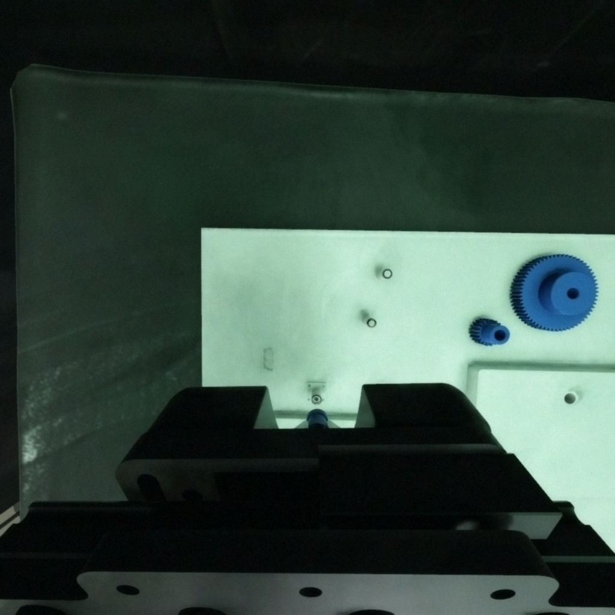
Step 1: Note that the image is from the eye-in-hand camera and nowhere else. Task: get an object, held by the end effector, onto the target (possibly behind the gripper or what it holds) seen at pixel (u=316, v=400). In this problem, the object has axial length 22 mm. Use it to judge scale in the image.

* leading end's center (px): (317, 418)
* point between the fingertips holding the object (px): (316, 426)
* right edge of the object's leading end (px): (328, 418)
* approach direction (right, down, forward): [0.02, -0.06, 1.00]
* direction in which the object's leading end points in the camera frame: [0.03, -0.15, 0.99]
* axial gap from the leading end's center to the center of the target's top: 36 mm
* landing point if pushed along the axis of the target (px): (316, 395)
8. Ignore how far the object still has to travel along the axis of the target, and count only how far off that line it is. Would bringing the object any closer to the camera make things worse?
Yes
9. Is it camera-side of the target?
Yes.
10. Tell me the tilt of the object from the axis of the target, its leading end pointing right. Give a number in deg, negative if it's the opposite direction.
1
